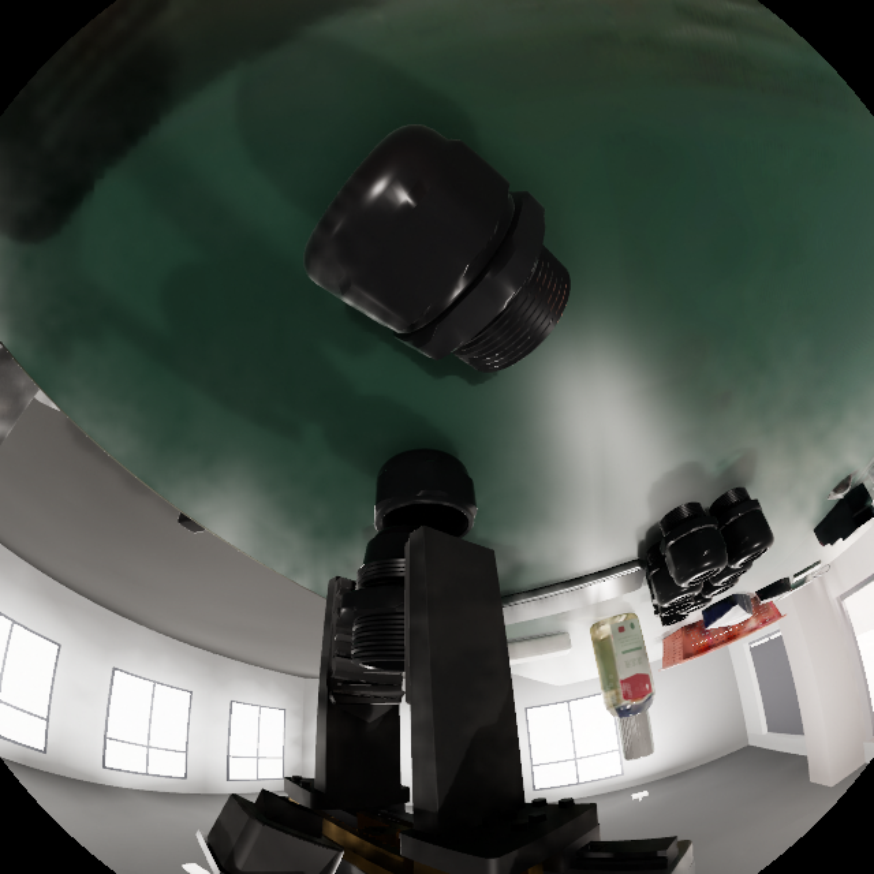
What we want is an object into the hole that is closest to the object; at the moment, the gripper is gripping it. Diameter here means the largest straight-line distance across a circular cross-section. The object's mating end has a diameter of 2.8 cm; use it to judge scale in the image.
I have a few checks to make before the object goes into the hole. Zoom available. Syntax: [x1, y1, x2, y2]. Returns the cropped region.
[210, 400, 540, 730]
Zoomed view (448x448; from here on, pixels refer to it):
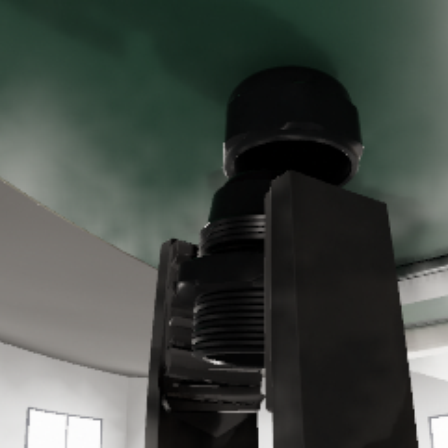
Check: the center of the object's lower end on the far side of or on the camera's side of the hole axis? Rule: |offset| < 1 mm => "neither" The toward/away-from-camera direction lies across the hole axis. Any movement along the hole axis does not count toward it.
camera's side
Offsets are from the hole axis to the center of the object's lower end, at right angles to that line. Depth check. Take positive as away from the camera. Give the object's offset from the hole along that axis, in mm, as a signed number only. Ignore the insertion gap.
-6.6
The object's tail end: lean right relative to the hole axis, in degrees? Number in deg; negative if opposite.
-1
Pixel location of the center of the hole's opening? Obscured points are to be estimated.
(291, 171)
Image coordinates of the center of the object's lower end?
(266, 187)
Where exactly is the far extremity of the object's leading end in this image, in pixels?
(267, 205)
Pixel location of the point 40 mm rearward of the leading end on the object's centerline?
(264, 338)
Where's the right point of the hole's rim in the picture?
(350, 169)
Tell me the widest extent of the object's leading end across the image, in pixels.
86 px
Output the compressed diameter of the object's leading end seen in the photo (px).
38 px
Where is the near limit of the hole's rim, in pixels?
(292, 140)
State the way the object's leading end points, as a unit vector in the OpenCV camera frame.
[-0.03, -0.74, 0.67]
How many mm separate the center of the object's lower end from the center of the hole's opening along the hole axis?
8.3 mm
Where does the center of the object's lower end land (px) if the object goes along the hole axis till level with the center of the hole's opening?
(265, 160)
